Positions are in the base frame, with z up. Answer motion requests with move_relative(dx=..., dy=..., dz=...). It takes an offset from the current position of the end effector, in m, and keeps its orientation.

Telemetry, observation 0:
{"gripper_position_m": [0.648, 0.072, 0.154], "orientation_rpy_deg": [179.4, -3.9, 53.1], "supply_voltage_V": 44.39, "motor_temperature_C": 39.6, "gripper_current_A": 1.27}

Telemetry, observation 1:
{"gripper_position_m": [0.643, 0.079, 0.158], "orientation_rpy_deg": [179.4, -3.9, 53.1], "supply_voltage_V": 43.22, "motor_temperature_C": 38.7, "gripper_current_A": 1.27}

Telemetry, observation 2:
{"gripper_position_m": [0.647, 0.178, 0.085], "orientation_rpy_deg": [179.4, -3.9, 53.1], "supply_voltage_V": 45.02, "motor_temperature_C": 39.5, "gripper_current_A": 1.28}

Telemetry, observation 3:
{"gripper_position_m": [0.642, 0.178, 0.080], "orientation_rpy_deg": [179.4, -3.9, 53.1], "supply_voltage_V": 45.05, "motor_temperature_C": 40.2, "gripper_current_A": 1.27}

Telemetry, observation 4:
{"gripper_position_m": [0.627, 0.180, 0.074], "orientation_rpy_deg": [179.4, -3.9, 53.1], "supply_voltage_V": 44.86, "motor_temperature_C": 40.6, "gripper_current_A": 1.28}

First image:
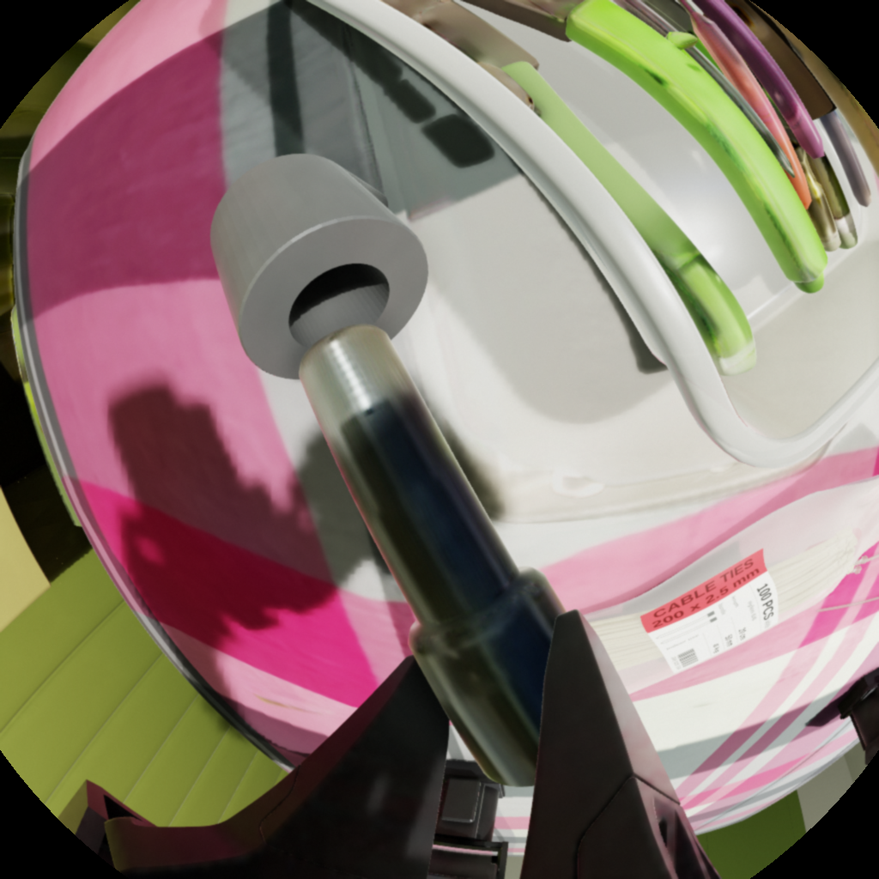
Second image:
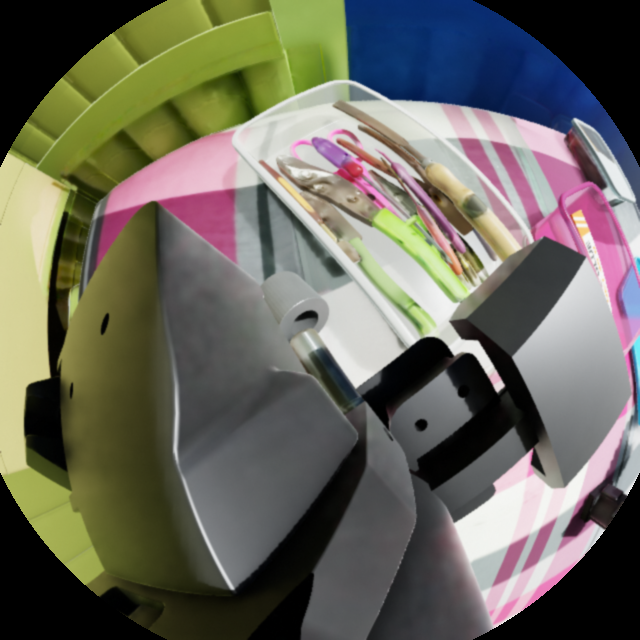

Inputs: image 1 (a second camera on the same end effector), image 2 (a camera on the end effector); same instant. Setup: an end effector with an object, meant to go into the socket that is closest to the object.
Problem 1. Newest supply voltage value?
44.86 V
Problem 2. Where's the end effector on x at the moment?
0.627 m
